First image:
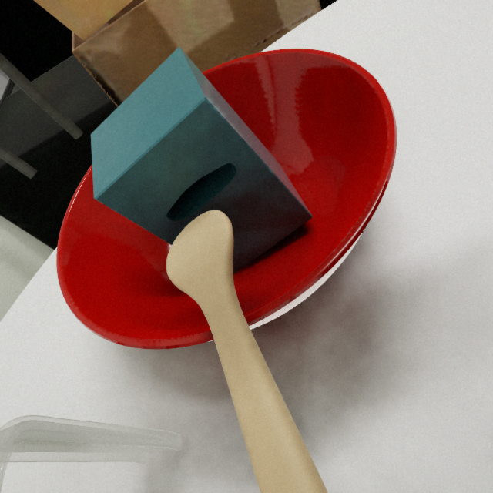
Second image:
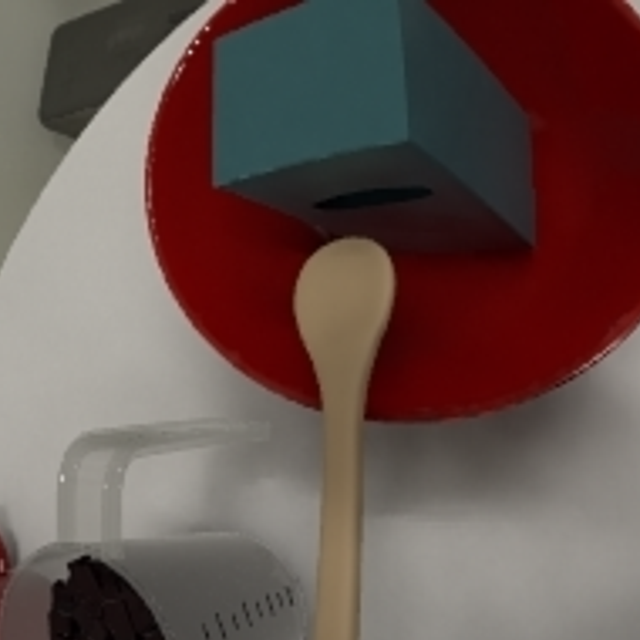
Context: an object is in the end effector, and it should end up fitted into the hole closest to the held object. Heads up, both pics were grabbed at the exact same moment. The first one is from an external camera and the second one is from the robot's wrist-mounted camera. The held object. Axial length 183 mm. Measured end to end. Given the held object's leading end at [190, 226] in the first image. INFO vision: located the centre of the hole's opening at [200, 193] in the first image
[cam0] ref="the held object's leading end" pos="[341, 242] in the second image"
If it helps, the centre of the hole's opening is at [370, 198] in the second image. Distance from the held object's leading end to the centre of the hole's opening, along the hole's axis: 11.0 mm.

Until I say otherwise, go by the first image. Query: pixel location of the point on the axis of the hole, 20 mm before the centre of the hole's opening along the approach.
[212, 227]
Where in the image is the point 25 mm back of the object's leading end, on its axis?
[204, 263]
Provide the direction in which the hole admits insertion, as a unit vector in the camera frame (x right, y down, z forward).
[-0.30, -0.70, 0.65]
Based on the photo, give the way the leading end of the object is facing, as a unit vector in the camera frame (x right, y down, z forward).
[-0.31, -0.53, 0.79]
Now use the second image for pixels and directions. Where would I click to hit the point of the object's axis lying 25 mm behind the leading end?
[343, 327]
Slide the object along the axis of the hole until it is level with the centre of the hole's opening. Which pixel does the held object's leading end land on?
[341, 203]
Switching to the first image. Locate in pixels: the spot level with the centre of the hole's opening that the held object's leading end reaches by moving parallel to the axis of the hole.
[184, 208]
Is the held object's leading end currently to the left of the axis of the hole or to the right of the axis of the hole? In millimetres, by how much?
7.8 mm left
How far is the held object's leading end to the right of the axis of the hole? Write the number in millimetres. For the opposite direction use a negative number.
-7.8
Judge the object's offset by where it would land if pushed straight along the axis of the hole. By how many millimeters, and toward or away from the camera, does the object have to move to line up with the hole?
4.9 mm toward the camera.
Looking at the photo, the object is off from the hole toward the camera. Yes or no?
No
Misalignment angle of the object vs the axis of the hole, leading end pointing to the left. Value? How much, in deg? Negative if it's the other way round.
3
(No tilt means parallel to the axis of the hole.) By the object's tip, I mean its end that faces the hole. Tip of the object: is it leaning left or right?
Left.
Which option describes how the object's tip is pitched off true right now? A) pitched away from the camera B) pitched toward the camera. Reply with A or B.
A
